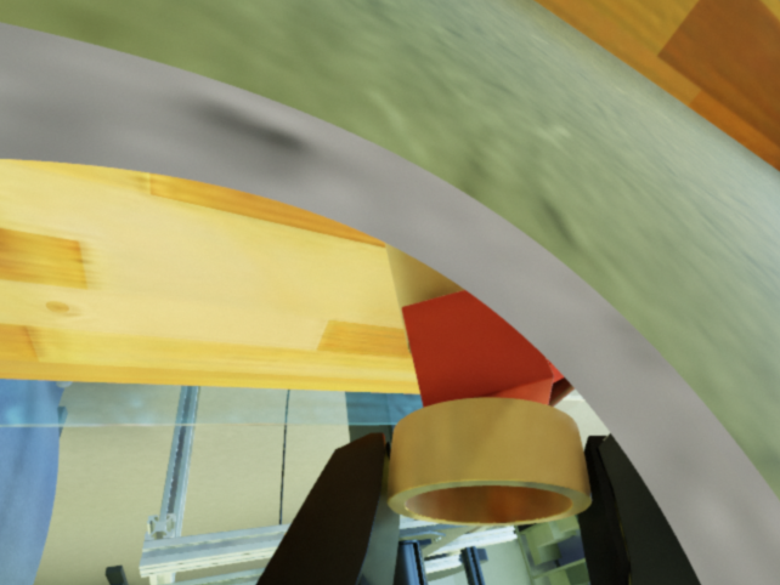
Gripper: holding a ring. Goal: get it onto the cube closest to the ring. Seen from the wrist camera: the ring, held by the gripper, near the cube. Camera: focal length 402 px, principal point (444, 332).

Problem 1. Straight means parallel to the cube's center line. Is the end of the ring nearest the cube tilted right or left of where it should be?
right

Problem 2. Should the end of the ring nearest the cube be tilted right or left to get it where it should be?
left

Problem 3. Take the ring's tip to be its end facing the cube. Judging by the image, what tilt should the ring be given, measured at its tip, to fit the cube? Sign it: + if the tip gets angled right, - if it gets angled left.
-14°

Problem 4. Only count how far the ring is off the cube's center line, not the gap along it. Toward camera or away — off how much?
5.6 mm toward the camera.

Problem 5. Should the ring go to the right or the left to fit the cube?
It should go to the right.
